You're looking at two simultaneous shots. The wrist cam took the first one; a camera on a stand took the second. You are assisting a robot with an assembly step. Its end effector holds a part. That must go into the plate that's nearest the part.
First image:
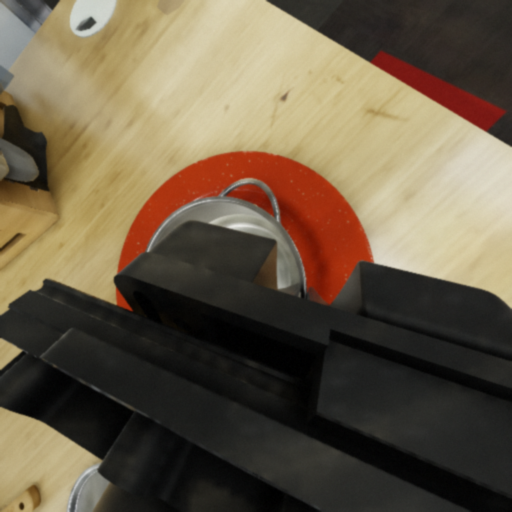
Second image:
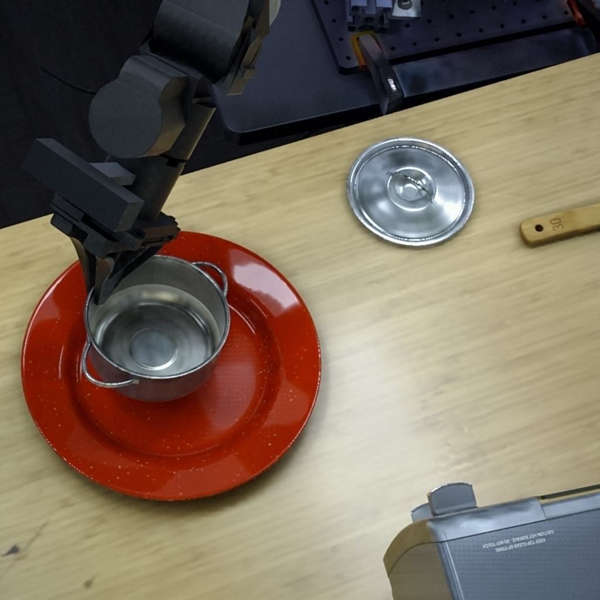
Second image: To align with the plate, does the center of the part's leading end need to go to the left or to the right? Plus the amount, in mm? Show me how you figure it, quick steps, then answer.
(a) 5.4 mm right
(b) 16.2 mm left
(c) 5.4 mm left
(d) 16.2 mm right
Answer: Leading end at x=153, y=348, plate at x=172, y=357
Gap along the axis ≈ 5.0 mm
Pushed straight in, it lands at x=153, y=351
Its miss has a component of 18.9 px to the left
Scale that way ≈ 1.17 px/mm
Offset = 18.9 / 1.17 = 16.2 mm
Answer: d

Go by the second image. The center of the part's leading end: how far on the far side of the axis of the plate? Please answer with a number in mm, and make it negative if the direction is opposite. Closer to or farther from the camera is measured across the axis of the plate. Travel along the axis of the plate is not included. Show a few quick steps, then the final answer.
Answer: The second image: leading end at x=153, y=348, plate at x=172, y=357
The first image: leading end at x=241, y=279, plate at x=226, y=280
Let g be the gap along the axis, d the offset away from the second image's camera, and s the offset to the right in the second image
s ≈ -16.2 mm
In the second image it looks 7.4 mm out along the axis: 0.44 g + 0.9 d + 0.01 s = 7.4
In the first image it looks -14.0 mm out along the axis: 0.38 g - 0.36 d + 0.85 s = -14.0
Solving: g = 5.0 mm, d = 5.9 mm
Answer: 5.9

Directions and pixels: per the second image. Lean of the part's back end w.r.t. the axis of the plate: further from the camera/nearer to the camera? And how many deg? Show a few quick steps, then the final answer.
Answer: If it were straight, the part would be seen about 26° from end-on
It's seen about 31° from end-on
Its back end leans 31 - 26 = 5° further from the camera, so its leading end points nearer to the camera
Answer: 5° further

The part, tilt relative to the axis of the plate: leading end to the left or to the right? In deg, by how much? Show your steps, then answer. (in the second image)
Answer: Leading end at x=153, y=348
50 mm back along its center line: x=157, y=318
If it were straight, that would be at x=152, y=322
The difference has a component of 4.4 px to the right
At about 1.21 px/mm, that's 4.4 / 1.21 = 3.6 mm
Its back end leans asin(3.6 / 50) = 4° that way, so its leading end points to the left
Answer: 4° left
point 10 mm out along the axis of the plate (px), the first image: x=221, y=281
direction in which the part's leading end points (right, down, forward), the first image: [0.29, 0.01, 0.96]
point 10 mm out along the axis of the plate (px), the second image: x=172, y=352
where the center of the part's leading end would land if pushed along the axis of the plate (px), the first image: x=243, y=279

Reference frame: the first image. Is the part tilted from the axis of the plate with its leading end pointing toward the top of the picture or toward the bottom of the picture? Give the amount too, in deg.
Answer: 6° up

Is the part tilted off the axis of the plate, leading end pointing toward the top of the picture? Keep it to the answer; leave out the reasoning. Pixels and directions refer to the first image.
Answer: yes
